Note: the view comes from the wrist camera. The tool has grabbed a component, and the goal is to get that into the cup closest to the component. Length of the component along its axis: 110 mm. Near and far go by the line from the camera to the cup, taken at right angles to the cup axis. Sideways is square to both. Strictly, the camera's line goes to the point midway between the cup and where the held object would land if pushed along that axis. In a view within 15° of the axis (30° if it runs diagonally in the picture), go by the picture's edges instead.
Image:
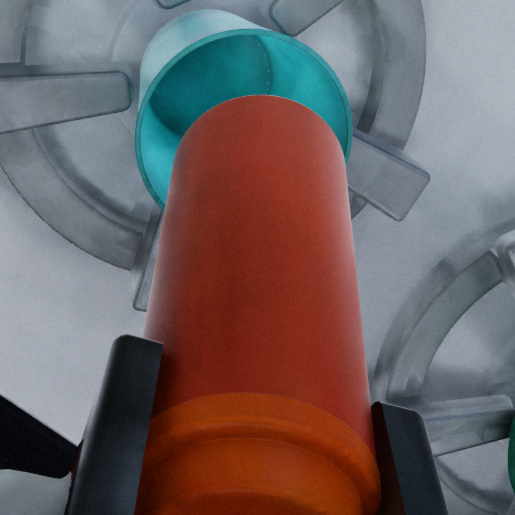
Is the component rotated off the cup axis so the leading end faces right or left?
right
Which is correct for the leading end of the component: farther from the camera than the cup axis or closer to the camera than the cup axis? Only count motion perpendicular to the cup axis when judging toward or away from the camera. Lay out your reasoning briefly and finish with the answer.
Leading end at (258,171), cup at (245,139)
Gap along the axis ≈ 16.2 mm
Pushed straight in, it lands at (245,149)
Its miss has a component of 8.2 px farther from the camera
Scale that way ≈ 4.33 px/mm
Offset = 8.2 / 4.33 = 1.9 mm
Answer: farther
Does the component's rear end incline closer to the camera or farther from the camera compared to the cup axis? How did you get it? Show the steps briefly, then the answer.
Leading end at (258,171)
50 mm back along its center line: (266,320)
If it were straight, that would be at (315,267)
The difference has a component of 24.8 px farther from the camera
At about 5.7 px/mm, that's 24.8 / 5.7 = 4.4 mm
Its rear end leans asin(4.4 / 50) = 5° that way, so its leading end points closer to the camera
Answer: farther
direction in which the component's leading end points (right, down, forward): [-0.01, -0.51, 0.86]
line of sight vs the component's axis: 28°
